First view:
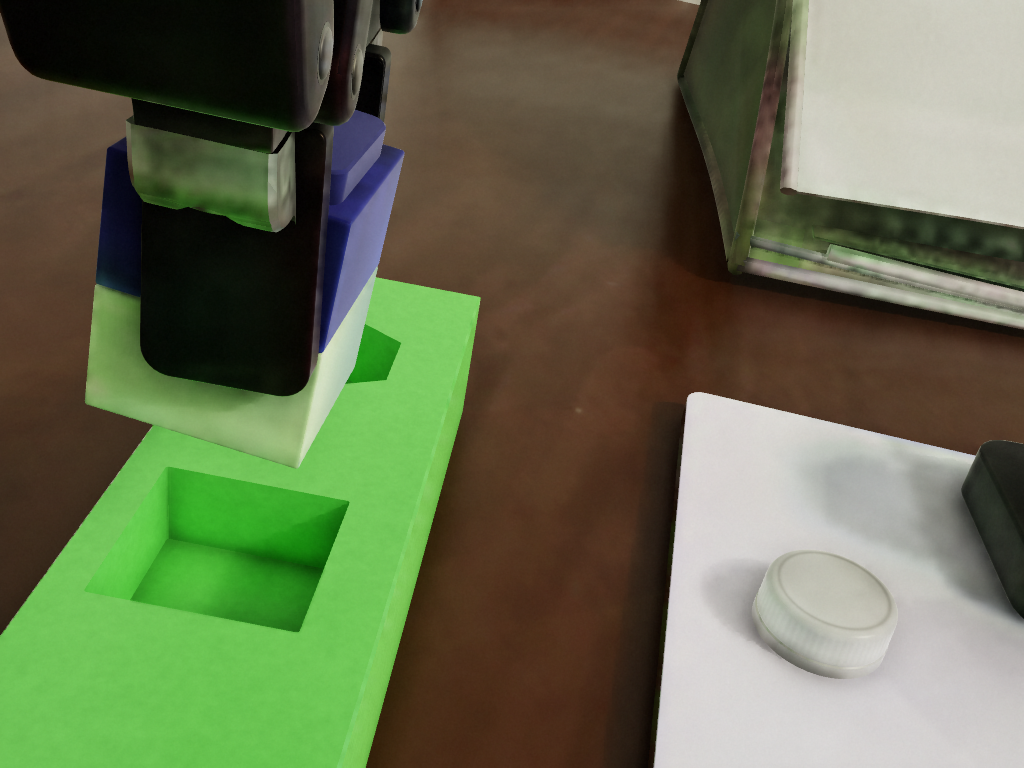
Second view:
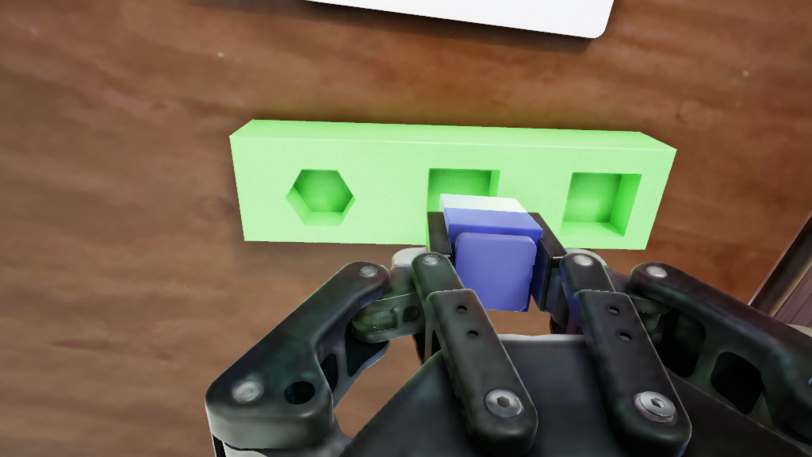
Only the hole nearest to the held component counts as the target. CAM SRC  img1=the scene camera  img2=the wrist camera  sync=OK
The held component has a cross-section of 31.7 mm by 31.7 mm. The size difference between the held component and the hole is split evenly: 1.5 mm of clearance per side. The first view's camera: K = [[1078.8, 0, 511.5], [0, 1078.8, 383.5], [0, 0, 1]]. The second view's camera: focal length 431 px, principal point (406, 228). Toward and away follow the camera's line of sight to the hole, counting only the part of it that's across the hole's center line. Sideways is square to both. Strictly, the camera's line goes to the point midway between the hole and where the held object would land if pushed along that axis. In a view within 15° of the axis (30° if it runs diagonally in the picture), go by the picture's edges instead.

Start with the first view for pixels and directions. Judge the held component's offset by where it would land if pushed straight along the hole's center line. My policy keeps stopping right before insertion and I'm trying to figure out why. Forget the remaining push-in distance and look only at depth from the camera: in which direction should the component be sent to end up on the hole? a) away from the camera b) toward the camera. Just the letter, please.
a

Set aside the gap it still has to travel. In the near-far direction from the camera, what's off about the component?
It's too near the camera.

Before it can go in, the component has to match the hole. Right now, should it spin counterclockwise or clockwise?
counterclockwise

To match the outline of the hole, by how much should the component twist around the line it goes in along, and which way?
Anticlockwise, 1.9°.

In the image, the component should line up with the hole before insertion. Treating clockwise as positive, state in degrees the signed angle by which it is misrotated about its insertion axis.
+1.9°

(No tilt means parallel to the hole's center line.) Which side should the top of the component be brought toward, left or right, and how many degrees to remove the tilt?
Left, 6.5°

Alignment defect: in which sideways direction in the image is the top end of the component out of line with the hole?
Right

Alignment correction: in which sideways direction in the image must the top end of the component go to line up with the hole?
Left
